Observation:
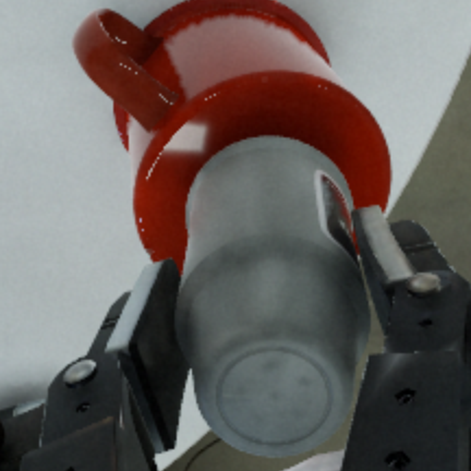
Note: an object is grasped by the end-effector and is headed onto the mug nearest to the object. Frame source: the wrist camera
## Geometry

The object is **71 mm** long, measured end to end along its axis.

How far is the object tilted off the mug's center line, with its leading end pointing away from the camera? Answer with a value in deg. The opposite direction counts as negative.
+11

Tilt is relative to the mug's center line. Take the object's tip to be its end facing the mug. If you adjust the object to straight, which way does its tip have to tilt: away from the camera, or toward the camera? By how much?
Toward the camera, 11 degrees

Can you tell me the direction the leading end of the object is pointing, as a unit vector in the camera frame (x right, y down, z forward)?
[0.03, -0.24, 0.97]

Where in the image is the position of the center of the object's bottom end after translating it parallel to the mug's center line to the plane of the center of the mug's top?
[261, 191]

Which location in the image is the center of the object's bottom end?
[269, 212]

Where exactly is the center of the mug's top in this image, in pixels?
[268, 202]

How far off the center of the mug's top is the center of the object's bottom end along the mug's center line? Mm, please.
11 mm

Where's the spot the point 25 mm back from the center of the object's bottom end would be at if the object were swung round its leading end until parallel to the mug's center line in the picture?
[292, 268]

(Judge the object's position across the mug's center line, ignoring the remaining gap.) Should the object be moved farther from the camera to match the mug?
Yes

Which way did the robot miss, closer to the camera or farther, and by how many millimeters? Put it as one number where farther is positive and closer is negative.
-4 mm

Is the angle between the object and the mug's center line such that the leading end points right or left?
Right

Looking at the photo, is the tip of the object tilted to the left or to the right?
To the right.

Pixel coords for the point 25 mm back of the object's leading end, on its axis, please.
[269, 258]

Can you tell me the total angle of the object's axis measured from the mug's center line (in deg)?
15
